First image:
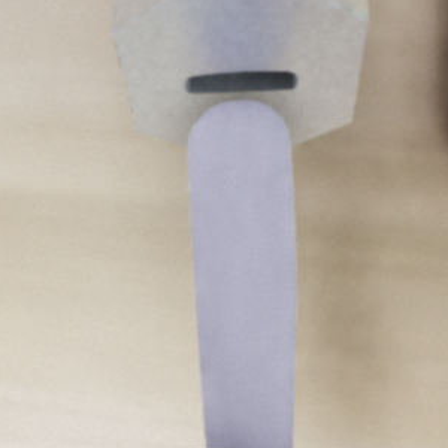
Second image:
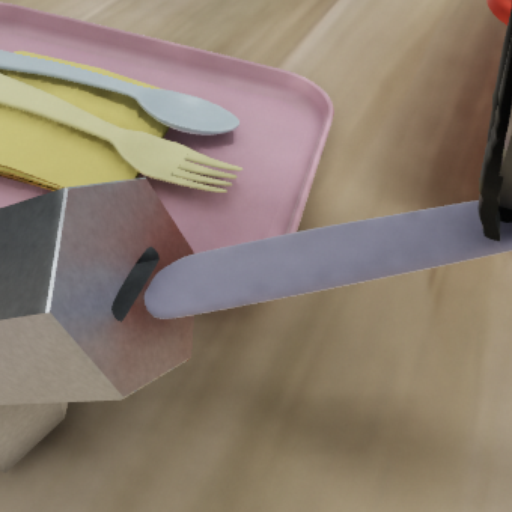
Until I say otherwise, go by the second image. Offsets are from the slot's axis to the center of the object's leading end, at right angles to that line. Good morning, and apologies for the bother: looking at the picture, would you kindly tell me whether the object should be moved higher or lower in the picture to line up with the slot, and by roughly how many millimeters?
Higher, by 2.2 mm
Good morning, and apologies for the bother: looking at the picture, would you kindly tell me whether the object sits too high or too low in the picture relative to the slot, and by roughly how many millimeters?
Too low, by 2.2 mm
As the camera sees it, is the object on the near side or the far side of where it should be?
the far side
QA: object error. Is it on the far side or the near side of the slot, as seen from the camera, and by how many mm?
Far side, 1.3 mm
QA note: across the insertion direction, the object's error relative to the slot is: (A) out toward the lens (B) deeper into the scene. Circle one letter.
B
